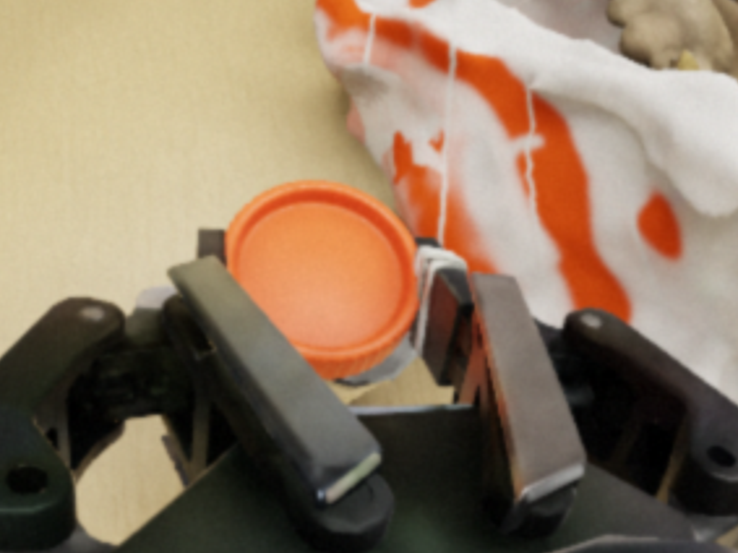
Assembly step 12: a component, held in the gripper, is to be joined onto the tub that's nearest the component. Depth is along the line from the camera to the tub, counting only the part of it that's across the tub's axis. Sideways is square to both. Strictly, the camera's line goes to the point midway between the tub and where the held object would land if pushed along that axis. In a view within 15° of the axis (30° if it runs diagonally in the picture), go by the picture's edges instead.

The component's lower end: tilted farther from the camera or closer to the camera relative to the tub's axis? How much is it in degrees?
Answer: closer, 6.8°
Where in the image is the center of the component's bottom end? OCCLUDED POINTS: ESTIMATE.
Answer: (317, 283)
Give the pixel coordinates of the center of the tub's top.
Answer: (354, 307)
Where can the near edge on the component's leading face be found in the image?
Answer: (269, 367)
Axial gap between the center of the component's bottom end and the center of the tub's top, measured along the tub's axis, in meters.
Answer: 0.0174 m
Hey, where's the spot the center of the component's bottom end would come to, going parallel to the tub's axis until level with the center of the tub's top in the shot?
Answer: (307, 306)
